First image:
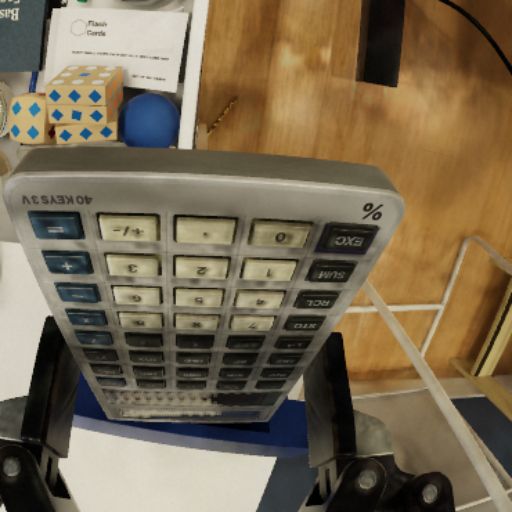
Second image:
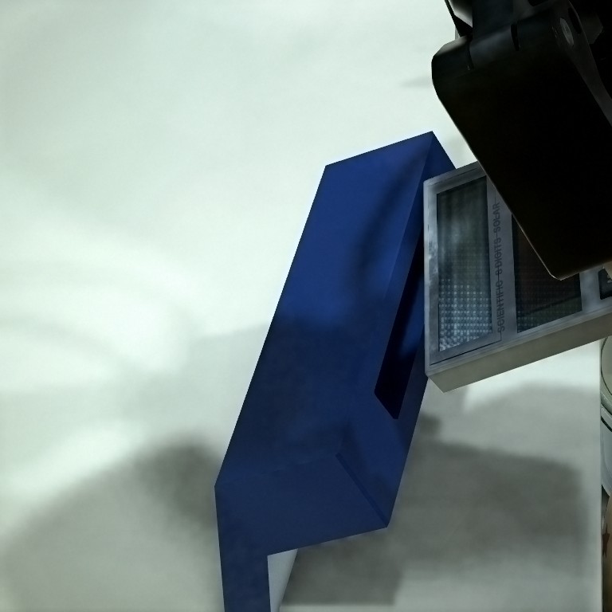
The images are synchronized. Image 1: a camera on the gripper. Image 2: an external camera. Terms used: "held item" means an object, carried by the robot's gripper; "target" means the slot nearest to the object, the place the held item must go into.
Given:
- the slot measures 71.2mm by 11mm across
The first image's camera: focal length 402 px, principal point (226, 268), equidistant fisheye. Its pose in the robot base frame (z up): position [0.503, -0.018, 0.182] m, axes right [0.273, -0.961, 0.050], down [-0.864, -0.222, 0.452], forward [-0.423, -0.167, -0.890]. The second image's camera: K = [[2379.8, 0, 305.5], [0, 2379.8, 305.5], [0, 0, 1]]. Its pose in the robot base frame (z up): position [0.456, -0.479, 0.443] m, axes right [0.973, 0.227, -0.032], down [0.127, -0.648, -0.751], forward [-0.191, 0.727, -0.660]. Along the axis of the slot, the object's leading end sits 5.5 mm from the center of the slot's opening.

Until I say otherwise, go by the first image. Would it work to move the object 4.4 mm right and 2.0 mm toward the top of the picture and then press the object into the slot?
Not yet. Swing the object's tail end 9.2° right and 2.5° toward the bottom of the picture, pivoting on its leading end. Roll it 6.0° clockwise, as seen from its tail end. Then make that move, and guide it straight in.
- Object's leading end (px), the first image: (188, 412)
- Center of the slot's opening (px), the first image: (196, 412)
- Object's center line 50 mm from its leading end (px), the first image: (191, 370)
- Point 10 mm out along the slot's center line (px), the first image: (200, 407)
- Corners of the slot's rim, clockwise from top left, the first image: (120, 386), (270, 410), (269, 432), (116, 410)
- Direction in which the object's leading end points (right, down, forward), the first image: [-0.11, 0.60, 0.80]
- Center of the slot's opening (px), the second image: (413, 309)
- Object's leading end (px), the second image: (431, 285)
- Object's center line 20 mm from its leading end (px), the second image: (505, 258)
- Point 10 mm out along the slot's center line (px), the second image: (448, 299)
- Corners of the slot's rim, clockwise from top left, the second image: (429, 201), (449, 233), (396, 425), (373, 392)
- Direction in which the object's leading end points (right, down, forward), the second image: [-0.88, 0.33, 0.34]
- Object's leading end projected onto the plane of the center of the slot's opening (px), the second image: (412, 291)
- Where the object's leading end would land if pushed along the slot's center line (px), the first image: (186, 415)
